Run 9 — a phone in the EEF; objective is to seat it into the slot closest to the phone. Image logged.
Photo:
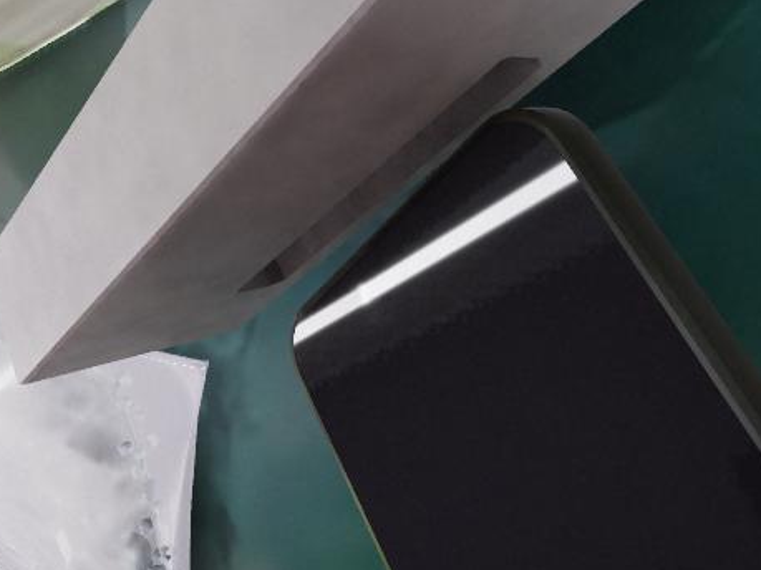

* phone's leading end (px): (397, 222)
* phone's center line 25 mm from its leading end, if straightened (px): (458, 350)
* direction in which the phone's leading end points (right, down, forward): [-0.45, -0.81, 0.37]
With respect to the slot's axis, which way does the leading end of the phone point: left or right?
left
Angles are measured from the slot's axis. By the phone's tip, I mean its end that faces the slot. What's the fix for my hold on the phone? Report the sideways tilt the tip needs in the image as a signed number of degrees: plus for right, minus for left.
3°
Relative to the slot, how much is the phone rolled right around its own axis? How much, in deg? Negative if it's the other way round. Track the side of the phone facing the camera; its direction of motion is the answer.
-1
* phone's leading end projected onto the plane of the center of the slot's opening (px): (381, 190)
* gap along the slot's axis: 7 mm
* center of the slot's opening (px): (370, 193)
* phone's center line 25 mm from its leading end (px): (465, 345)
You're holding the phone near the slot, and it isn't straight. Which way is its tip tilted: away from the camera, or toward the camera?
away
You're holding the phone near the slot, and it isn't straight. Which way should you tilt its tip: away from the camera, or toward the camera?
toward
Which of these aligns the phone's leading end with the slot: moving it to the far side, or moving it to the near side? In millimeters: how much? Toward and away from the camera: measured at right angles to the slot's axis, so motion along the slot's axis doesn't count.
2 mm to the near side
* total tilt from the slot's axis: 5 deg
